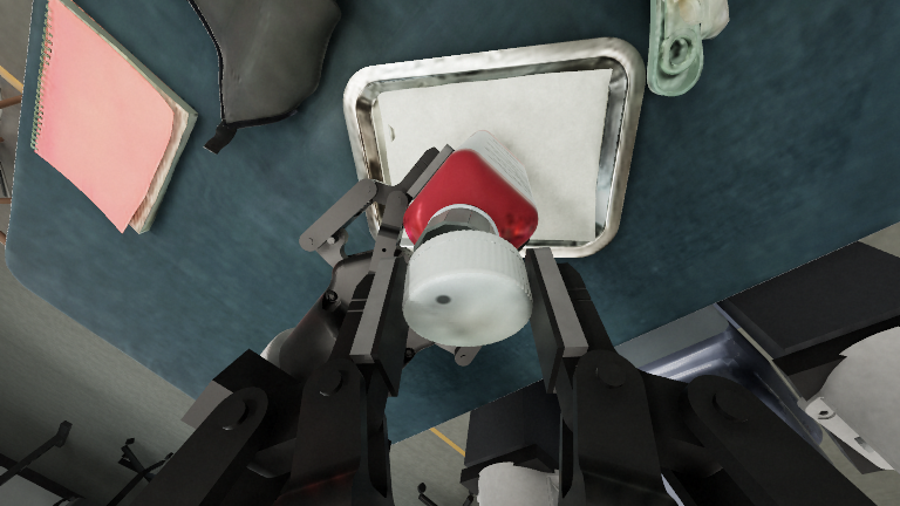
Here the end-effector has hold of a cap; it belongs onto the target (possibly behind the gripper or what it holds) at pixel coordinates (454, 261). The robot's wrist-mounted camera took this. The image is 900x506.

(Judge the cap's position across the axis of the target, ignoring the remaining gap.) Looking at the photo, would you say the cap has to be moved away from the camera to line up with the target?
Yes

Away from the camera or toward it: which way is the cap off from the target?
toward

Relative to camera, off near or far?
Near

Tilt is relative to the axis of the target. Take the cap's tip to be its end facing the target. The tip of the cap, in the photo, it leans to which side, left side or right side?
left

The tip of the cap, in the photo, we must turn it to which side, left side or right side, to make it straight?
right

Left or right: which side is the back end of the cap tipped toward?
Right

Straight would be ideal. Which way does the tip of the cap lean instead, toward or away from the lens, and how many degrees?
Toward the lens, 14.6°

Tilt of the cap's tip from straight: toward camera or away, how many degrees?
Toward, 14.6°

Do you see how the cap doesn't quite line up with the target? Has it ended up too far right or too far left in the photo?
It's ended up too far right.

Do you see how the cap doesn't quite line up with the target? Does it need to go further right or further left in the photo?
It needs to go further left.

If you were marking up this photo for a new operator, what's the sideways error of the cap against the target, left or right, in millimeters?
Right, 5.3 mm
